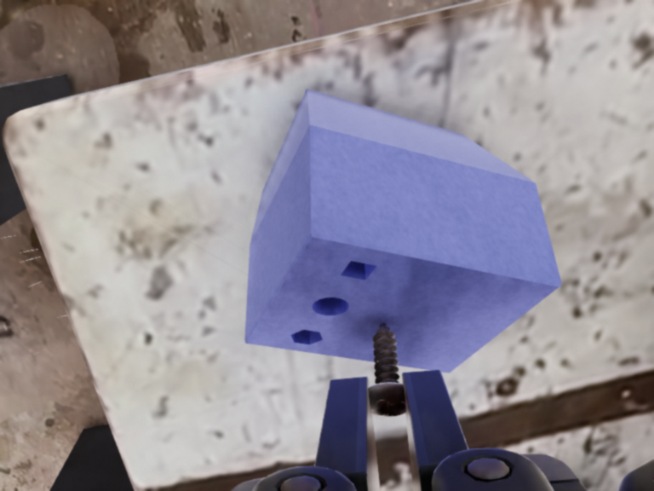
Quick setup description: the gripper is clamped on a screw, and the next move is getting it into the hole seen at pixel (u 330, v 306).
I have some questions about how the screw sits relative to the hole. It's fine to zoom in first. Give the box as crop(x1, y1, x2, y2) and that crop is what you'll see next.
crop(220, 210, 460, 450)
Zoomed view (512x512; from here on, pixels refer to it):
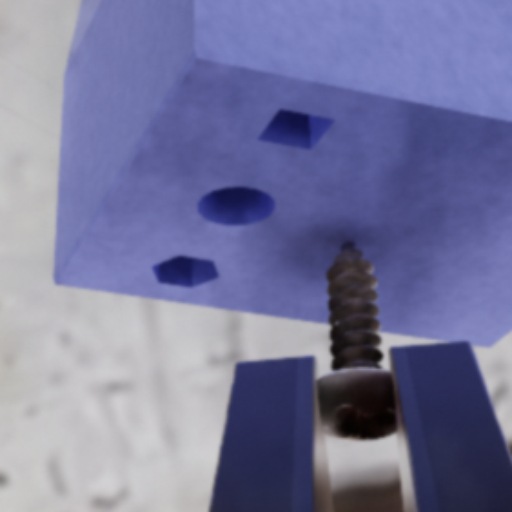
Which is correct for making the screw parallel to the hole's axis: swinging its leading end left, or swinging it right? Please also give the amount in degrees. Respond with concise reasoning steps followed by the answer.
Leading end at (348, 245)
10 mm back along its center line: (354, 348)
If it were straight, that would be at (356, 352)
The difference has a component of 2.0 px left
At about 12.18 px/mm, that's 2.0 / 12.18 = 0.2 mm
Its tail end leans asin(0.2 / 10) = 1° that way, so its leading end points right
Answer: 1 degree left
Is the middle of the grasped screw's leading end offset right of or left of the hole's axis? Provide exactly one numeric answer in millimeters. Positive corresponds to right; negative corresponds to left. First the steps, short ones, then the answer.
Leading end at (348, 245), hole at (236, 206)
Gap along the axis ≈ 0.2 mm
Pushed straight in, it lands at (348, 242)
Its miss has a component of 109.6 px right
Scale that way ≈ 11.82 px/mm
Offset = 109.6 / 11.82 = 9.3 mm
Answer: 9.3
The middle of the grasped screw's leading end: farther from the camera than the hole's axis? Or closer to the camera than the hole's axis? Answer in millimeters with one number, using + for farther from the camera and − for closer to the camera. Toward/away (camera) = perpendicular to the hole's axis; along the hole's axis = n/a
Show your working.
Leading end at (348, 245), hole at (236, 206)
Gap along the axis ≈ 0.2 mm
Pushed straight in, it lands at (348, 242)
Its miss has a component of 41.6 px farther from the camera
Scale that way ≈ 5.68 px/mm
Offset = 41.6 / 5.68 = 7.3 mm
Answer: 7.3
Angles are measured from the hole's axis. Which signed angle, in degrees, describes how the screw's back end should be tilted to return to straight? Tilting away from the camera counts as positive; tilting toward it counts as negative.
+5°
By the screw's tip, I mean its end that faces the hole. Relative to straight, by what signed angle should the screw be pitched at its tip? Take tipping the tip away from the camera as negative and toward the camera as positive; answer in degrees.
+5°
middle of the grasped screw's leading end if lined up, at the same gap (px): (236, 209)
